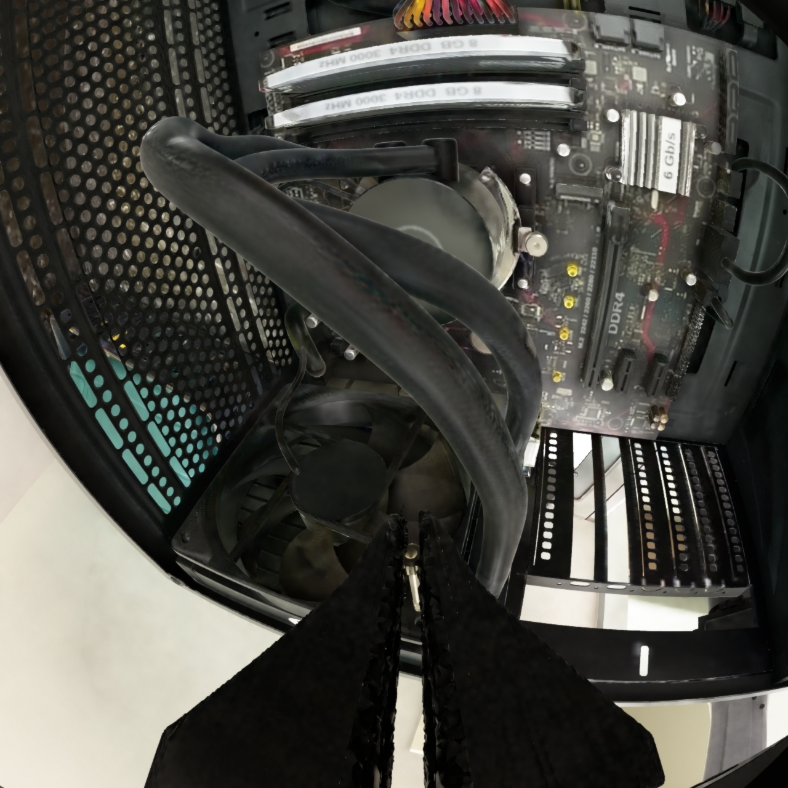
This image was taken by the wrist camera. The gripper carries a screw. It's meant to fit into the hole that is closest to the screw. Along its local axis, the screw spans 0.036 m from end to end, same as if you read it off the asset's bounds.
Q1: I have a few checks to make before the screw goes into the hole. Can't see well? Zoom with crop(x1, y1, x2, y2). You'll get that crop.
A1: crop(380, 550, 480, 650)
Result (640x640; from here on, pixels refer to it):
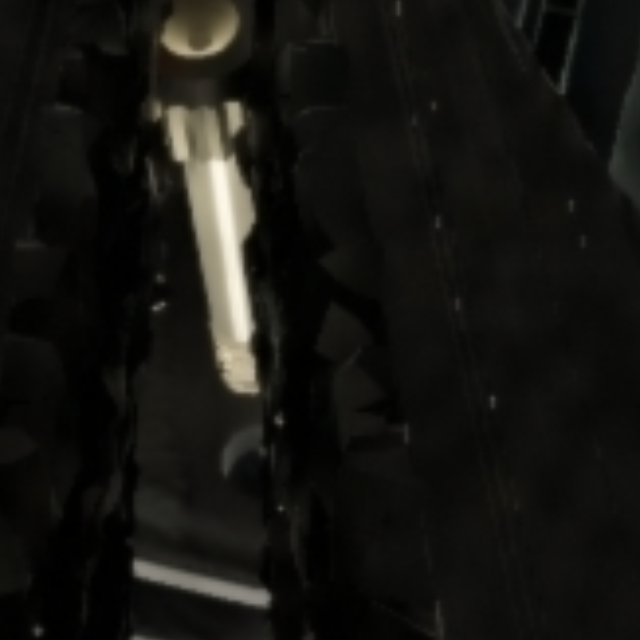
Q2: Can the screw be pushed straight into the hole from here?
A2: Not yet. Tilt the screw's rear end 4 degrees towards the camera, pivoting on its leading end. Shift the screw 5.1 mm towards the camera. Then guide it straight in.
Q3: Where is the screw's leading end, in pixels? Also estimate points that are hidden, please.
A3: [251, 368]
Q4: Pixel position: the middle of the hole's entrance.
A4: [264, 460]
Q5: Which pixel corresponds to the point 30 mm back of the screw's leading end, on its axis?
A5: [208, 93]
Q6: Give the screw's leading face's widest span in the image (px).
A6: 66 px
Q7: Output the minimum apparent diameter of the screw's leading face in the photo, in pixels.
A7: 56 px
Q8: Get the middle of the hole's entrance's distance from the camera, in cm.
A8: 13.6 cm
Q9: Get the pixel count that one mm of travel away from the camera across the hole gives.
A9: 17.2
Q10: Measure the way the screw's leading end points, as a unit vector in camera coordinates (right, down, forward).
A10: [0.11, 0.82, 0.56]
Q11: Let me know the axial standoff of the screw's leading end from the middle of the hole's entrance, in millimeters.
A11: 1.2 mm
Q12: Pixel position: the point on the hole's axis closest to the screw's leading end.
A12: [263, 454]
